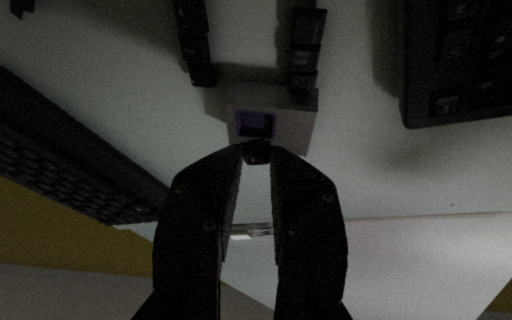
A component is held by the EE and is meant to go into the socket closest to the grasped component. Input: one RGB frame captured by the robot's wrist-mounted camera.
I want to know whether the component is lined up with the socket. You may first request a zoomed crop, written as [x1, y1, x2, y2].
[210, 60, 330, 180]
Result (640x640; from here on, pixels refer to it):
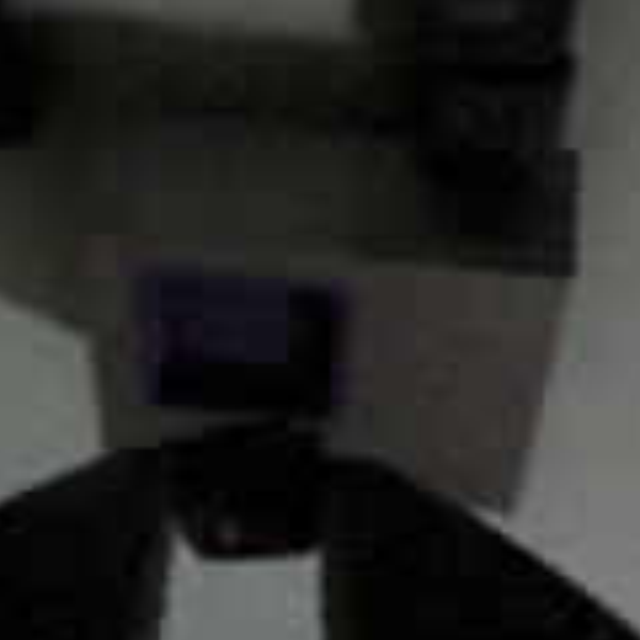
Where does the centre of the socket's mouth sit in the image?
(241, 351)
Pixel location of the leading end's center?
(251, 453)
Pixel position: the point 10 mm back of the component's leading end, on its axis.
(248, 519)
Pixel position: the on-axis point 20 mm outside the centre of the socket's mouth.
(218, 473)
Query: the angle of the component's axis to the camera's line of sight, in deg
47
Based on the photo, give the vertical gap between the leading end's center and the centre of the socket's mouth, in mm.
22.3
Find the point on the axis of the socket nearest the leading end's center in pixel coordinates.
(215, 487)
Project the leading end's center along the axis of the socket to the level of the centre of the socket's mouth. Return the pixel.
(276, 314)
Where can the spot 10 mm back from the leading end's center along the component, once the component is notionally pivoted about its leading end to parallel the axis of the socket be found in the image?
(239, 522)
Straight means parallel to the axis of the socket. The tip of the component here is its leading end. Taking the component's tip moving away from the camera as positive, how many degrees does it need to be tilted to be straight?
-5°
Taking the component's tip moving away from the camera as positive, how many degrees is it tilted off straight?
5°
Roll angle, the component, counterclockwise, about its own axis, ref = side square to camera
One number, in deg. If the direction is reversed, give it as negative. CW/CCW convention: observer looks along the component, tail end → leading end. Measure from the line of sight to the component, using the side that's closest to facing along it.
+9
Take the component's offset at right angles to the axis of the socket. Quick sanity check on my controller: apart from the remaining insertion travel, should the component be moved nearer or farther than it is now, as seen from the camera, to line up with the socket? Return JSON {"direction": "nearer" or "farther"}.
{"direction": "farther"}
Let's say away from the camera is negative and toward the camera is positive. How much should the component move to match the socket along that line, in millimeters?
-7.8 mm
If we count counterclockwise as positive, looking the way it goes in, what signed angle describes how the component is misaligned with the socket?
8°
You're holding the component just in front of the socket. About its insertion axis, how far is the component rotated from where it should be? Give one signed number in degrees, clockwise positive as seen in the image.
-8°
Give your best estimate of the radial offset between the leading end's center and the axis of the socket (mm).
8.5
